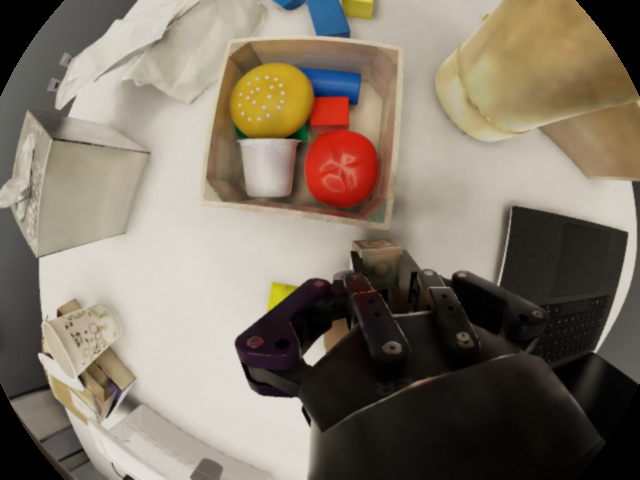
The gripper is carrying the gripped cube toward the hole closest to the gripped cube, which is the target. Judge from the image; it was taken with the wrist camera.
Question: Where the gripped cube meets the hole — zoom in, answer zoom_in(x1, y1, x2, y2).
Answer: zoom_in(320, 220, 420, 320)
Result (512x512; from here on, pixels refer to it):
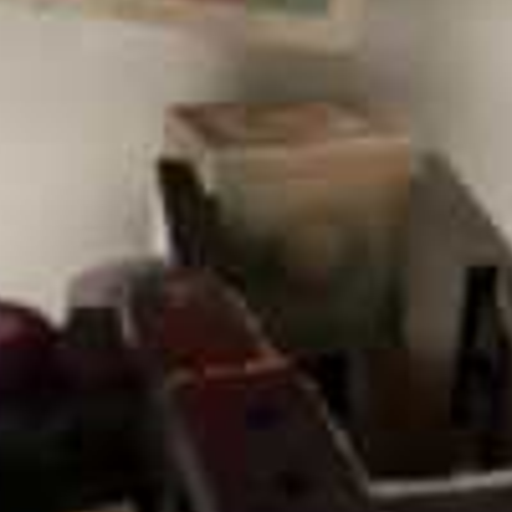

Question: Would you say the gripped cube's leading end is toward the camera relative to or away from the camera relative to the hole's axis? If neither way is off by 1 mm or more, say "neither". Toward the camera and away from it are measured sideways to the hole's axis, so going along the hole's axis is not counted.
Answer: away

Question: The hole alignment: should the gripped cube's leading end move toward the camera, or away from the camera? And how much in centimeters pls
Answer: toward, 0.80 cm

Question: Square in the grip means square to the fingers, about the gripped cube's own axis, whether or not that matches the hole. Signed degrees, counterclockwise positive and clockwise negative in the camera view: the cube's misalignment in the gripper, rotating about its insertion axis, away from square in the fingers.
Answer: 7°

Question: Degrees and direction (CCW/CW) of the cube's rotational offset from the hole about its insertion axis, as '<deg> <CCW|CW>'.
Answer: 9 CCW

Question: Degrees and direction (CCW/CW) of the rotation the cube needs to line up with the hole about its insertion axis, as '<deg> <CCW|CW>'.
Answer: 9 CW

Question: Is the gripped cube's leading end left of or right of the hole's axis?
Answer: right

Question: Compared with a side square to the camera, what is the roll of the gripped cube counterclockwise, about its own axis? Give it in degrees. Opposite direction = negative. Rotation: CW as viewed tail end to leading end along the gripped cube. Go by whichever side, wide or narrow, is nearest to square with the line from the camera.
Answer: 17
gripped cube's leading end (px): (282, 318)
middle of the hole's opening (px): (262, 382)
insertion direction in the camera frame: [0.04, 0.98, 0.18]
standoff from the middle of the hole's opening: 0.64 cm
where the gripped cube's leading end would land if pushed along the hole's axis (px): (281, 360)
